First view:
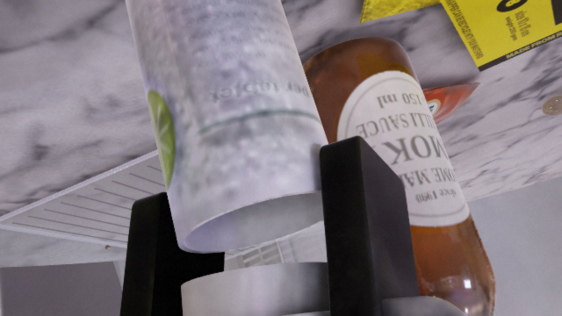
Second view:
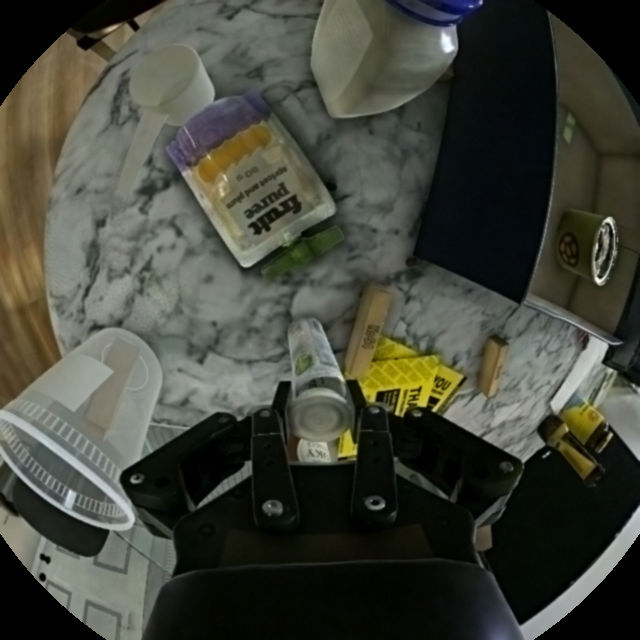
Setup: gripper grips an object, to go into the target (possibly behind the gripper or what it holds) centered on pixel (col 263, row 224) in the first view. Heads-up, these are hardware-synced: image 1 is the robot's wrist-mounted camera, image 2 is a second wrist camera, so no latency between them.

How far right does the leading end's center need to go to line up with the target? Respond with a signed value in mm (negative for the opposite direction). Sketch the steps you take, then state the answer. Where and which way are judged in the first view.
Leading end at [262, 278], target at [263, 224]
Gap along the axis ≈ 8.5 mm
Pushed straight in, it lands at [249, 231]
Its miss has a component of 15.3 px left
Scale that way ≈ 5.77 px/mm
Offset = 15.3 / 5.77 = 2.7 mm
Answer: +2.7

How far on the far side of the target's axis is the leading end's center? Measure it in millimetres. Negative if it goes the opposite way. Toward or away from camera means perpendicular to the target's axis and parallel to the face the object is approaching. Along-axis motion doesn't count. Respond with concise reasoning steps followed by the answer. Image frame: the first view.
The first view: leading end at [262, 278], target at [263, 224]
The second view: leading end at [318, 407], target at [322, 395]
Let g be the gap along the axis, d the offset away from the first view's camera, and s the offset to the right in the first view
s ≈ -2.6 mm
In the first view it looks 8.7 mm out along the axis: 0.97 g + 0.24 d = 8.7
In the second view it looks -3.5 mm across the axis (right is positive): -0.63 d + 0.77 s = -3.5
Solving: g = 8.4 mm, d = 2.4 mm
Answer: +2.4

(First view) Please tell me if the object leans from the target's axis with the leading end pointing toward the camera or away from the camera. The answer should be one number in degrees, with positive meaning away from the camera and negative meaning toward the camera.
-1

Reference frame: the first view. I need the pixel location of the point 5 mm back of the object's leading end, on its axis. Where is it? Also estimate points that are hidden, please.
[265, 308]

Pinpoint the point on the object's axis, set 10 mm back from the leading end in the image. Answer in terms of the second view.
[319, 419]

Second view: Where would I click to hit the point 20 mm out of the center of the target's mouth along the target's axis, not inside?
[329, 420]

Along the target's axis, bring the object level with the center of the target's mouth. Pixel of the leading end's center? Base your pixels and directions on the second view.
[316, 397]

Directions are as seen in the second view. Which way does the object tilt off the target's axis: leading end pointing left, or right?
right

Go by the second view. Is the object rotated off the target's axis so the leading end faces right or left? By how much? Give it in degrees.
right, 7°
